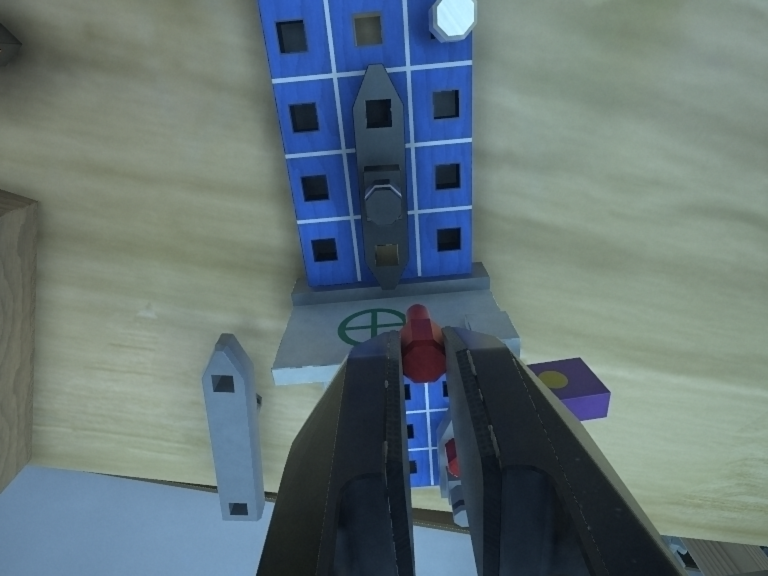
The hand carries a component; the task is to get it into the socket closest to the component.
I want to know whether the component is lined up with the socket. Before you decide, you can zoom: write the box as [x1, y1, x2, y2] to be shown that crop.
[290, 190, 480, 380]
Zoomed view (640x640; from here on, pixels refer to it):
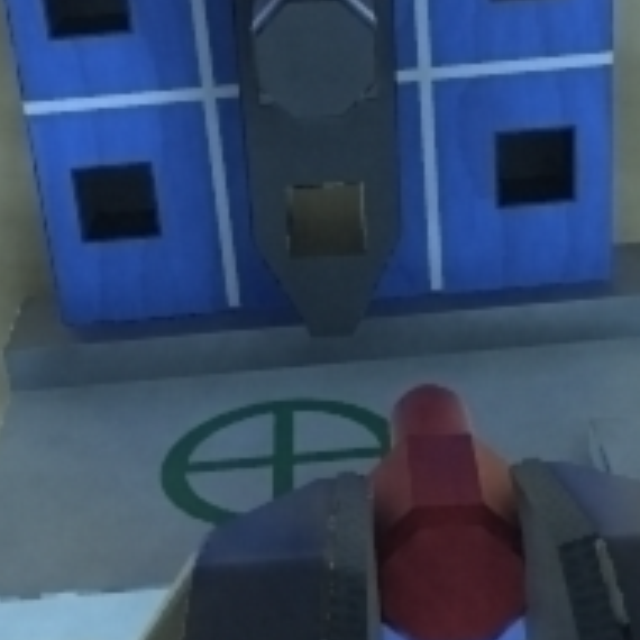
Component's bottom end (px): [427, 405]
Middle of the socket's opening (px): [325, 221]
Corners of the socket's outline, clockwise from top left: [284, 186], [363, 182], [366, 254], [289, 258]
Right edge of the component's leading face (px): [459, 402]
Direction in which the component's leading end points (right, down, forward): [0.01, -0.39, 0.92]
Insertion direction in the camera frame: [-0.01, -0.44, 0.90]
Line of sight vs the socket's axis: 22 deg
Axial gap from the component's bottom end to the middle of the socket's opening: 3.10 cm
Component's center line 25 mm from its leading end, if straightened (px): [457, 590]
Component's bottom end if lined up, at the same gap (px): [333, 367]
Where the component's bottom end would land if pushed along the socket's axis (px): [402, 254]
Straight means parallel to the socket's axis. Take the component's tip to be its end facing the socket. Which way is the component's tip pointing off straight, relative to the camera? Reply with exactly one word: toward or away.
away
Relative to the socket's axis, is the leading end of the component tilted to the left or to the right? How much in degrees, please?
Right, 1 deg
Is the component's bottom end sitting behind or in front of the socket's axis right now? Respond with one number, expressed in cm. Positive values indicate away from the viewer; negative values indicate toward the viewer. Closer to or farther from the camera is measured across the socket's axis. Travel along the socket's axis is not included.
+0.44
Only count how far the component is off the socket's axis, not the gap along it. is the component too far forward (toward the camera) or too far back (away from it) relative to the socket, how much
too far back, 4.4 mm
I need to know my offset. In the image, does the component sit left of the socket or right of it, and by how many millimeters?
Right of it, 7.2 mm
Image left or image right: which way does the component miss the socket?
Image right
